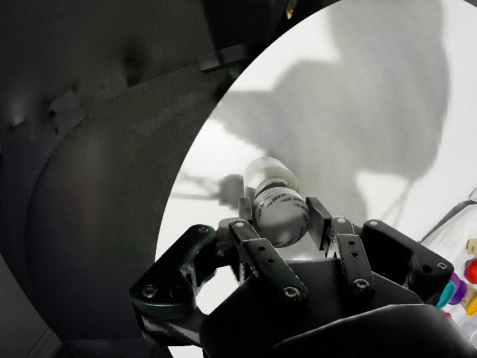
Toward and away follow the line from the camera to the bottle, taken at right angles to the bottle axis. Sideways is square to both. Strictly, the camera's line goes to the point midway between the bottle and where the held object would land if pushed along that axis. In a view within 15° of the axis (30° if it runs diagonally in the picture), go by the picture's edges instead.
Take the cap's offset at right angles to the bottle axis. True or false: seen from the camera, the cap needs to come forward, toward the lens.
True
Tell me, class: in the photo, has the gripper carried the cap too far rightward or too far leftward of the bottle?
It has carried it too far leftward.
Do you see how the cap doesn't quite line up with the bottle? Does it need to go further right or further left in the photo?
It needs to go further right.
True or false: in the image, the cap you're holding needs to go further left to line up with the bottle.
False
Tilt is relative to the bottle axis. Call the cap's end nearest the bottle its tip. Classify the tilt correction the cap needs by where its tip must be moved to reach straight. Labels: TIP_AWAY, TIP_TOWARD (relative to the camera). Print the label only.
TIP_AWAY
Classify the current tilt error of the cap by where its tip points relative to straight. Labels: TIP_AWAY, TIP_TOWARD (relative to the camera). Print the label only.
TIP_TOWARD
